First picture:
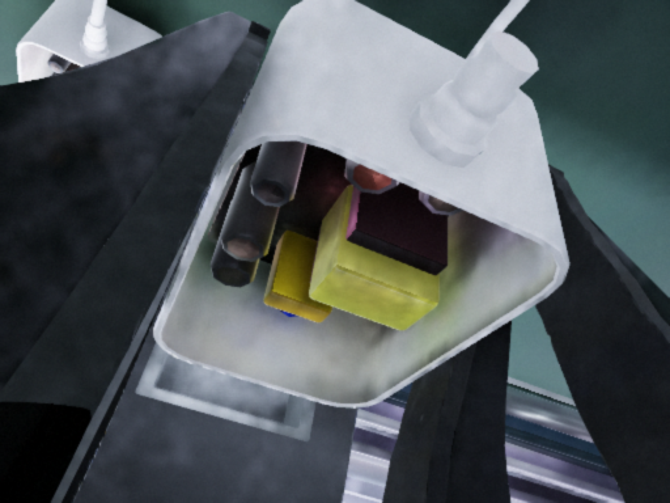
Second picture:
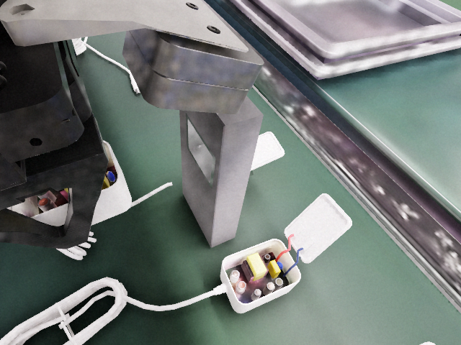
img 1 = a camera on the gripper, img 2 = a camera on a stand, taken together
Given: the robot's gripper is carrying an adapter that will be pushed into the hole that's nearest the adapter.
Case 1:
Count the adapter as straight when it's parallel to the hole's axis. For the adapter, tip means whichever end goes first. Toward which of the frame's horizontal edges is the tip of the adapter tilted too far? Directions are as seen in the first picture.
Toward the bottom edge
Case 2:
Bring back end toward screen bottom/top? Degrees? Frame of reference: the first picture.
Toward screen bottom, 7°
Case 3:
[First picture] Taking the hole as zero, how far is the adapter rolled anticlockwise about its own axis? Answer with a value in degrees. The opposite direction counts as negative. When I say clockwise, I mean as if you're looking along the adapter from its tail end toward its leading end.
0
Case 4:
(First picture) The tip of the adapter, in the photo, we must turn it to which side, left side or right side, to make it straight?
right
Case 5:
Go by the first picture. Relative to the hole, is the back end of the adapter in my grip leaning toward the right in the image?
Yes
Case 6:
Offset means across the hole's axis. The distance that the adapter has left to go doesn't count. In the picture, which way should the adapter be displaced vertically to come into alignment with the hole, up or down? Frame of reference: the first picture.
Up
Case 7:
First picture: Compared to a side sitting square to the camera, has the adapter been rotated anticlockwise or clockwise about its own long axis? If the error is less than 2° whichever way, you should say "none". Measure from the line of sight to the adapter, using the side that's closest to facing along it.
anticlockwise
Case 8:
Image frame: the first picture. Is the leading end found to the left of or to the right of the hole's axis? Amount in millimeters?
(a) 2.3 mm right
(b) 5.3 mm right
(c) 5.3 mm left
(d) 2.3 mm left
c
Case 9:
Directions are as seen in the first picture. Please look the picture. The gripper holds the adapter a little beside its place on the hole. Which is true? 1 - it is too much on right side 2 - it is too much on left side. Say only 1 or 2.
2
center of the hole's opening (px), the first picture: (243, 356)
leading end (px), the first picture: (274, 316)
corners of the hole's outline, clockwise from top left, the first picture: (189, 287), (319, 330), (298, 428), (152, 387)
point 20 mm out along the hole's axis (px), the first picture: (264, 333)
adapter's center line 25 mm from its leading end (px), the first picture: (339, 233)
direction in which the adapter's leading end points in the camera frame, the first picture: [-0.42, 0.51, 0.75]
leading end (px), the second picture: (122, 172)
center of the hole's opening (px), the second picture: (199, 151)
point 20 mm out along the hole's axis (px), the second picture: (168, 161)
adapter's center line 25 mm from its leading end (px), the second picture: (74, 191)
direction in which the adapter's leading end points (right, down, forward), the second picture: [0.90, -0.37, 0.25]
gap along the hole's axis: 46.7 mm
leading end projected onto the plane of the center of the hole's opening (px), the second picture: (202, 148)
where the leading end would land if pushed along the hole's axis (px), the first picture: (219, 377)
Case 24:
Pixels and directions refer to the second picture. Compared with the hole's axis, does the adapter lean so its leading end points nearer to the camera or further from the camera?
nearer
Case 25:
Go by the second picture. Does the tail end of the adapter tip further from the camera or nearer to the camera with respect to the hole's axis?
further
